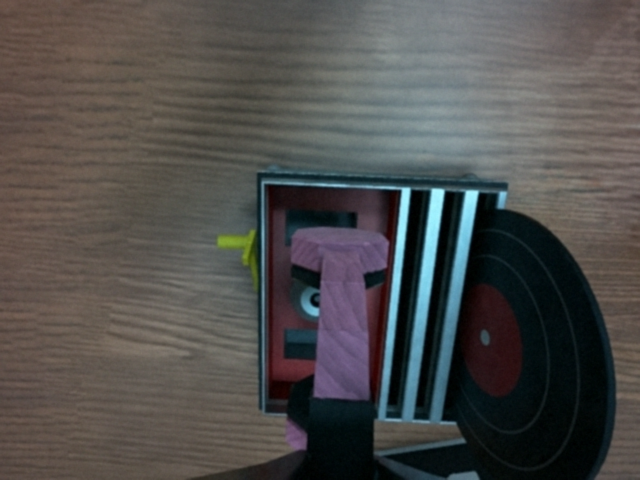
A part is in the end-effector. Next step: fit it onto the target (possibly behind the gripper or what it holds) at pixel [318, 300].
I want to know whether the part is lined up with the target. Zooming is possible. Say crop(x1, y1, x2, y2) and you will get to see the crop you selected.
crop(210, 160, 500, 450)
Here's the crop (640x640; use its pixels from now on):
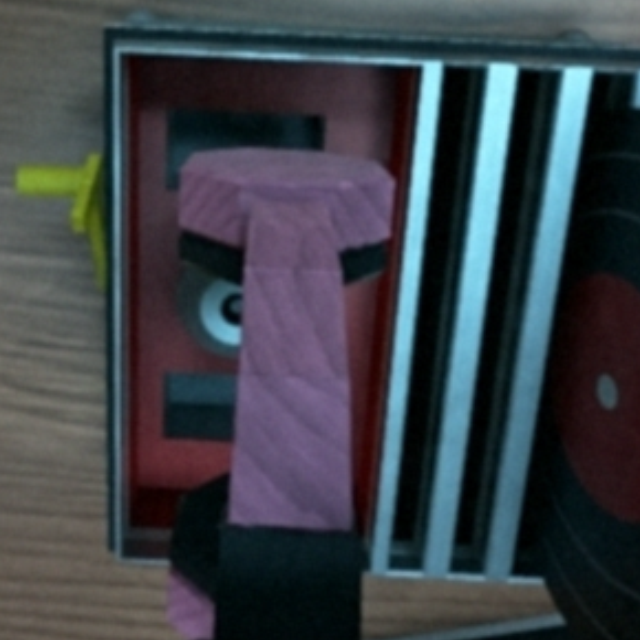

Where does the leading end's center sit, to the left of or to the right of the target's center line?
right

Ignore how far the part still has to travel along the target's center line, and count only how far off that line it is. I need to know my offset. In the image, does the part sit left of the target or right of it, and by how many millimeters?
Right of it, 9.6 mm

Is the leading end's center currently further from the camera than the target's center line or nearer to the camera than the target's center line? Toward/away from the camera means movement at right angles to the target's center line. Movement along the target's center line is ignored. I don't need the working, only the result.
further

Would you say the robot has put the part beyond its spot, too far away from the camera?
Yes

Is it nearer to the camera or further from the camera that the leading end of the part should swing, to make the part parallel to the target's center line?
nearer

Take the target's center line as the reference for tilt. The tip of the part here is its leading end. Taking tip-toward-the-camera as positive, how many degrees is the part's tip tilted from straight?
-5 degrees

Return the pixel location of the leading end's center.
[272, 353]

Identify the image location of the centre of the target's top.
[238, 309]

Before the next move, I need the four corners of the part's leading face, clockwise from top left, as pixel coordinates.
[241, 147], [326, 151], [300, 540], [223, 535]

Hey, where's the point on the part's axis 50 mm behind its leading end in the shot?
[274, 462]

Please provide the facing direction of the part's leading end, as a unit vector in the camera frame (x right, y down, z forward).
[0.03, -0.17, 0.98]

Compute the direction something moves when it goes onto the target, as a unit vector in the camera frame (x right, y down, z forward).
[0.03, -0.25, 0.97]

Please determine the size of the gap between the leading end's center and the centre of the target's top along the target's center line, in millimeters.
20.9 mm

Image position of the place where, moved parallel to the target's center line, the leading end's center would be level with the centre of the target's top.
[271, 318]
